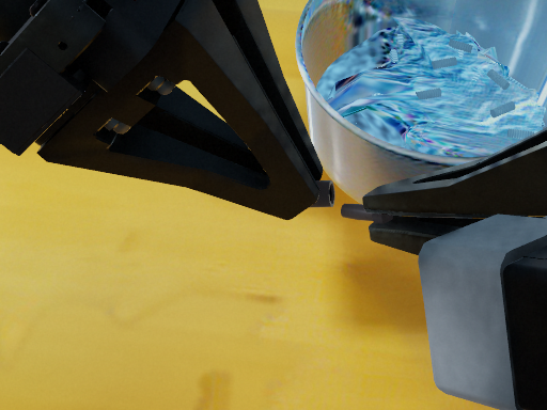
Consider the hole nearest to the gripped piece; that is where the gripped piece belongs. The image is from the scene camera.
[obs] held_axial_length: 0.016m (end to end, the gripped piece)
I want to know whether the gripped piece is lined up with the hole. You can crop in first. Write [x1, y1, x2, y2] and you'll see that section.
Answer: [320, 170, 430, 280]
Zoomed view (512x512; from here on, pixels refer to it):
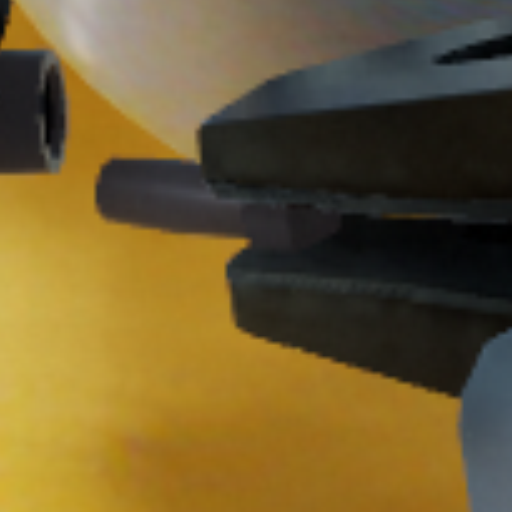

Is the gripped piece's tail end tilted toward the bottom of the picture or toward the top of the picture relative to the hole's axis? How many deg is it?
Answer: 6 degrees down

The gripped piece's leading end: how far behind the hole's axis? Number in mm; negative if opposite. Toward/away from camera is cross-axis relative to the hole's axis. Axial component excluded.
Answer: 2

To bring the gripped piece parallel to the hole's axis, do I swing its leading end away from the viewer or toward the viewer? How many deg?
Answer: 23 degrees toward

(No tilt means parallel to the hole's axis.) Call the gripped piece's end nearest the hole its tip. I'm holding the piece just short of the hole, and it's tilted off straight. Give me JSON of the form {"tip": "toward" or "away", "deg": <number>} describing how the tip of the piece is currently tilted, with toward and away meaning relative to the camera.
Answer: {"tip": "away", "deg": 23}
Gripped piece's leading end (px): (114, 190)
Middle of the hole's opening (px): (53, 111)
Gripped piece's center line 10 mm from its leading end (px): (238, 203)
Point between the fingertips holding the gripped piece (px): (246, 208)
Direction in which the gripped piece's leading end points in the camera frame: [-0.77, -0.08, 0.63]
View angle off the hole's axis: 77 degrees
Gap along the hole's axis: 3 mm
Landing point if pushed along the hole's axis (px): (63, 191)
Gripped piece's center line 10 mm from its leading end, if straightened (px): (261, 186)
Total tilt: 23 degrees
